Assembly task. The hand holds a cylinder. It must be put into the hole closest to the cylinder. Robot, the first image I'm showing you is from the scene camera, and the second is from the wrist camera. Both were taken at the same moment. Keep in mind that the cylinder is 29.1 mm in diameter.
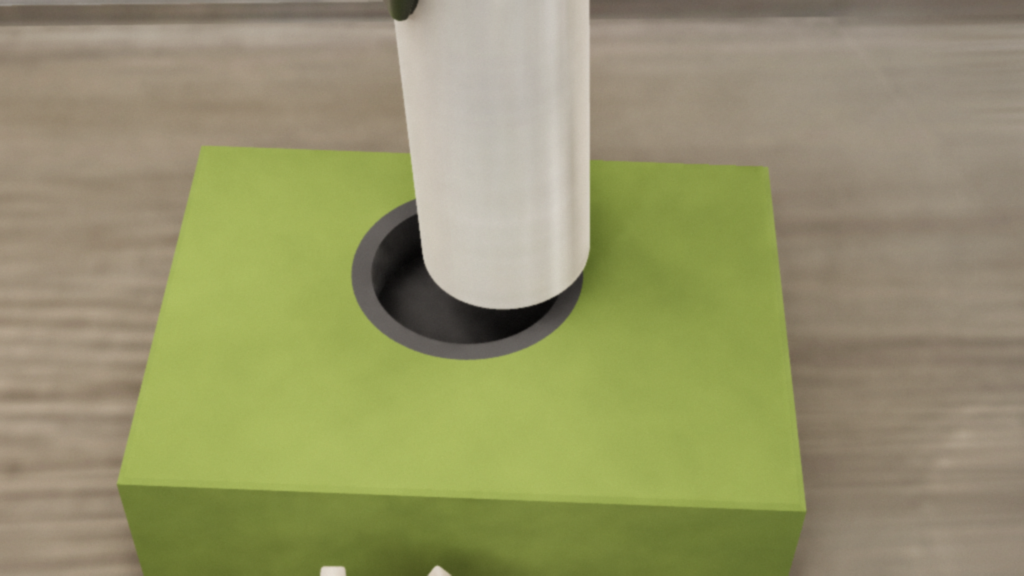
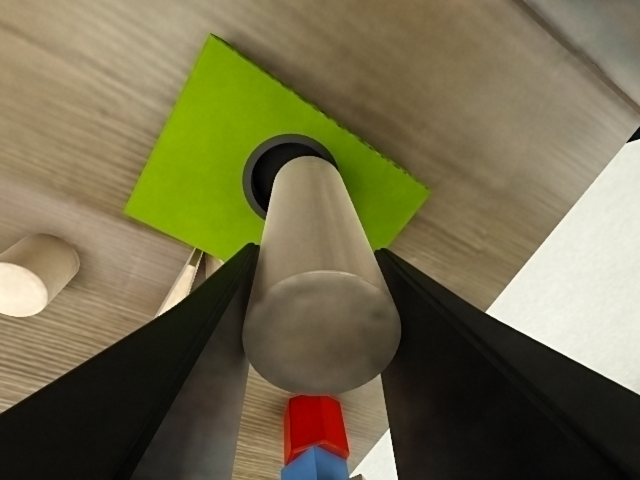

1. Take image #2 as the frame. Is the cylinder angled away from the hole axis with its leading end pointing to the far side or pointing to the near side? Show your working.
If it were straight, the cylinder would be seen about 19° from end-on
It's seen about 18° from end-on
Its back end leans 19 - 18 = 1° to the near side, so its leading end points to the far side
Final answer: Far side
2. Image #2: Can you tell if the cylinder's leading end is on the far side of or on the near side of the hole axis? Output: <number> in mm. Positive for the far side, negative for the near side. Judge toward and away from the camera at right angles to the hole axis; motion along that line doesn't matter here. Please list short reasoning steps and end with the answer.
Image #2: leading end at (308, 191), hole at (291, 183)
Image #1: leading end at (506, 246), hole at (467, 270)
Let g be the gap along the axis, d the offset away from image #2's camera, and s the offset to the right in image #2
s ≈ 6.1 mm
In image #2 it looks 4.0 mm out along the axis: 0.3 g + 0.95 d - 0.07 s = 4.0
In image #1 it looks 4.2 mm out along the axis: 0.68 g - 0.56 d + 0.48 s = 4.2
Solving: g = 4.5 mm, d = 3.2 mm
Final answer: 3.2
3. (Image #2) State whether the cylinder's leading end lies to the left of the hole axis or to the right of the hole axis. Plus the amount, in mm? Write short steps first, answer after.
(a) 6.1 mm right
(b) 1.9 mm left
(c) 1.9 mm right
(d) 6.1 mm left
Leading end at (308, 191), hole at (291, 183)
Gap along the axis ≈ 4.4 mm
Pushed straight in, it lands at (307, 187)
Its miss has a component of 14.6 px right
Scale that way ≈ 2.38 px/mm
Offset = 14.6 / 2.38 = 6.1 mm
Final answer: a
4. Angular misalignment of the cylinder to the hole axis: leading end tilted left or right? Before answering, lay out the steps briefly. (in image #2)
Leading end at (308, 191)
50 mm back along its center line: (313, 245)
If it were straight, that would be at (323, 247)
The difference has a component of 9.3 px left
At about 3.53 px/mm, that's 9.3 / 3.53 = 2.6 mm
Its back end leans asin(2.6 / 50) = 3° that way, so its leading end points right
Final answer: Right
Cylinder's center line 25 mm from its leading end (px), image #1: (499, 141)
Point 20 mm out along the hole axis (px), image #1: (467, 188)
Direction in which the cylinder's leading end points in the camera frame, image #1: [0.04, 0.66, 0.75]
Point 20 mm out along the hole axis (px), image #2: (294, 200)
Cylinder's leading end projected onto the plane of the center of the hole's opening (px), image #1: (505, 263)
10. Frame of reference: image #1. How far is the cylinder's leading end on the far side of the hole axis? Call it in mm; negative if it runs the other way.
1.7
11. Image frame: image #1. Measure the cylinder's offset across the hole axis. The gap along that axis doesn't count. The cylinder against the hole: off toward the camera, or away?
away
